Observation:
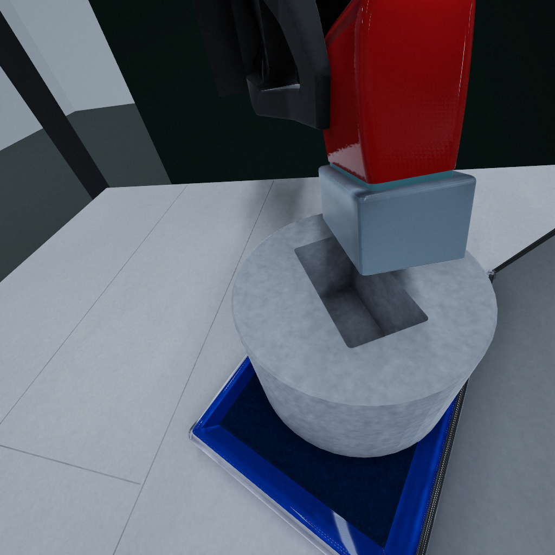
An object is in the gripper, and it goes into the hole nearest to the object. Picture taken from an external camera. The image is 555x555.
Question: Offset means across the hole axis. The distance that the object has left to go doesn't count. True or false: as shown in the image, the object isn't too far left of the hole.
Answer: True
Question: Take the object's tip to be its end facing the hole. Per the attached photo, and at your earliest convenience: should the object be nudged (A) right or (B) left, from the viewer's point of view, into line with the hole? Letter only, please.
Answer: B
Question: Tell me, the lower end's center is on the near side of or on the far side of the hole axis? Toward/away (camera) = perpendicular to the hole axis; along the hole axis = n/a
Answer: Far side
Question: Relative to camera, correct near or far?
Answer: Near
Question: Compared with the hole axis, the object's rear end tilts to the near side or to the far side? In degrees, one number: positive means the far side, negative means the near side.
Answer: 16
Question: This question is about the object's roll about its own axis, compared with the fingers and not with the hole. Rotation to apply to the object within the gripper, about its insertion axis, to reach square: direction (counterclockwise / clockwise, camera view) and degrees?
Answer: clockwise, 3°
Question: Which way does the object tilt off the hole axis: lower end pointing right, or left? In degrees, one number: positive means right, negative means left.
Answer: 5
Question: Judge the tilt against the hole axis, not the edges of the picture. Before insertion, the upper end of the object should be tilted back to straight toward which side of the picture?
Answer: Right
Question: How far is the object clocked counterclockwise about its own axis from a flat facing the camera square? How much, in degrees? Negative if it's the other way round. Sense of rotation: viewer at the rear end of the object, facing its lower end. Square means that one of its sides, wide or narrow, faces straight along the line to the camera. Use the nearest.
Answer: 20
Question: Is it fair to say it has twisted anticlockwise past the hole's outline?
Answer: No
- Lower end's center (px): (377, 233)
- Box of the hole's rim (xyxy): [293, 229, 430, 349]
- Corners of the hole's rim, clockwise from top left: (293, 249), (352, 229), (430, 319), (348, 349)
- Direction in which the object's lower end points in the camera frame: [0.17, 0.86, 0.48]
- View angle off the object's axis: 68 deg
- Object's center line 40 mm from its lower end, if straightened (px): (395, 68)
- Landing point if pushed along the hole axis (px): (373, 271)
